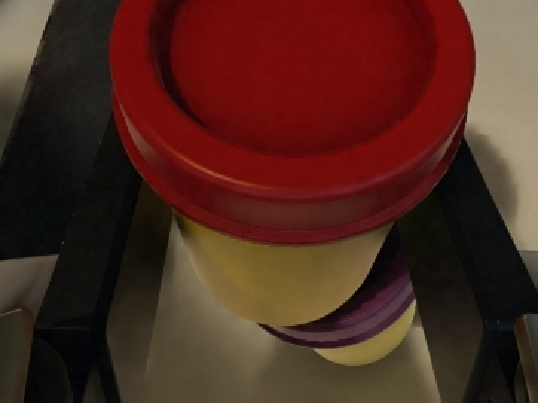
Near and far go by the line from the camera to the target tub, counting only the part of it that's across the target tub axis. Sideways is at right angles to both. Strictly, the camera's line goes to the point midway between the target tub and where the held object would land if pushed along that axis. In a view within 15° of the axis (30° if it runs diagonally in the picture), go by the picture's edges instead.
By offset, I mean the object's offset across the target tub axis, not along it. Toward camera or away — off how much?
6.2 mm toward the camera.

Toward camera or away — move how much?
6.2 mm away from the camera.

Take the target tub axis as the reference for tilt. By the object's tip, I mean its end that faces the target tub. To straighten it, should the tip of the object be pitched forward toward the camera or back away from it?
The tip should be pitched forward toward the camera.

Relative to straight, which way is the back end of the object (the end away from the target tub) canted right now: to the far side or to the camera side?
Camera side

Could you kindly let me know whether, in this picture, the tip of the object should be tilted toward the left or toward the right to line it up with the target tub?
The tip should be tilted toward the right.

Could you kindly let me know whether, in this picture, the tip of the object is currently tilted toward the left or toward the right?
The tip is tilted toward the left.

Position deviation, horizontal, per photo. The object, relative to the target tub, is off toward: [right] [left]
Left

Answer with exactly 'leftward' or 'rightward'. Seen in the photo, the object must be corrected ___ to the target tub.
rightward
